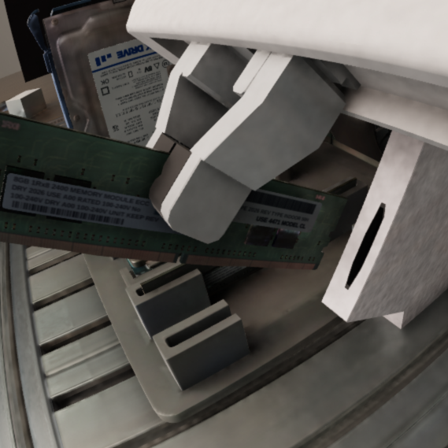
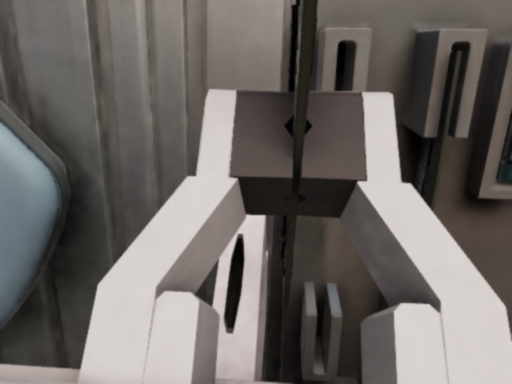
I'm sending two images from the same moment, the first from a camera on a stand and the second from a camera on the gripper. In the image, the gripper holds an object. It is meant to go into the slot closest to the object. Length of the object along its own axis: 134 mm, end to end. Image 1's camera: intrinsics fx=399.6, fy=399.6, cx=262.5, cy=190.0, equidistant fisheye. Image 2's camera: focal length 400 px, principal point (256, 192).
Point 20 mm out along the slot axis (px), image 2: (230, 248)
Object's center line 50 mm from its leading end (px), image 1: (225, 218)
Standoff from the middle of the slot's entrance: 1.0 mm
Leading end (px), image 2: (285, 273)
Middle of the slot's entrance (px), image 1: (365, 247)
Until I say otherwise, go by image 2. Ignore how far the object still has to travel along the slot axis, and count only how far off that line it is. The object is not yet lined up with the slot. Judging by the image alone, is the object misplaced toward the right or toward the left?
Toward the right
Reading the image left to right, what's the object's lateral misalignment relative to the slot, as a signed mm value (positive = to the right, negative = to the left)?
+16.3 mm
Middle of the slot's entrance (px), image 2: (235, 279)
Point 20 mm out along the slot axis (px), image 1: (329, 245)
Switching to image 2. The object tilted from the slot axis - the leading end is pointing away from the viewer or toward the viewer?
Away
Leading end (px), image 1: (331, 234)
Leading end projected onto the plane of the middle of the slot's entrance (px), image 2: (285, 274)
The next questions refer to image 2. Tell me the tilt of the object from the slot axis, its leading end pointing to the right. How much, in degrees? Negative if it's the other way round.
0
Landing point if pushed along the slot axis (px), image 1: (332, 234)
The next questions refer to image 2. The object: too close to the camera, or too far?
Too far
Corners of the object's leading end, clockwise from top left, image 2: (284, 232), (288, 232), (286, 321), (281, 320)
